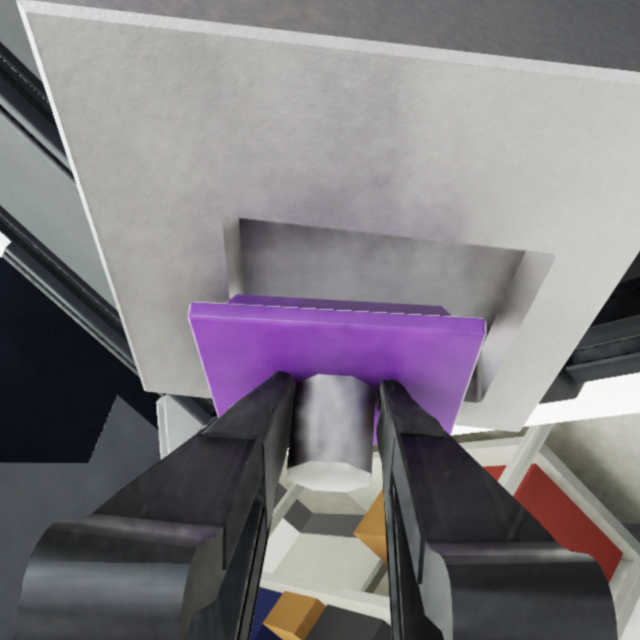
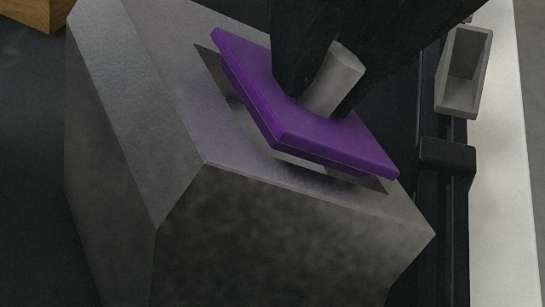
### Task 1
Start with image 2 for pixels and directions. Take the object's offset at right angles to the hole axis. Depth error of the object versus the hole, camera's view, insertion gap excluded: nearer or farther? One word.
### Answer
nearer
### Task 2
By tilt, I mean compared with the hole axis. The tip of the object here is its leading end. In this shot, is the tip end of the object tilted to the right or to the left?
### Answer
It's tilted to the left.
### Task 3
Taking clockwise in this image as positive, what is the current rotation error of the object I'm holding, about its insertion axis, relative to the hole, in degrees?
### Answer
-3°
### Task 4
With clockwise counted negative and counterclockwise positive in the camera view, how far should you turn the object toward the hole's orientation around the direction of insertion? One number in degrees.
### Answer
-3°
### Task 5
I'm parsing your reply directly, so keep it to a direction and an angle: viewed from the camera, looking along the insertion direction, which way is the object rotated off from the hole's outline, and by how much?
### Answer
counterclockwise 3°
